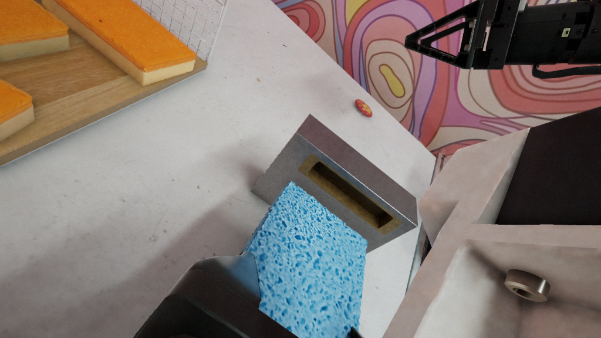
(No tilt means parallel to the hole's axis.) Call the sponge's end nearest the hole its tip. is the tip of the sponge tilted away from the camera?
yes
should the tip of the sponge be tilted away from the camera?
no
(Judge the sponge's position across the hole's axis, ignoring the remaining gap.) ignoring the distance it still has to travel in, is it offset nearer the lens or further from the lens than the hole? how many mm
further from the lens, 6.5 mm
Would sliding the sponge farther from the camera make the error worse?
Yes
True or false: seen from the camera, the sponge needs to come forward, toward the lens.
True
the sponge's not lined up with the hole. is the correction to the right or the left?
to the right
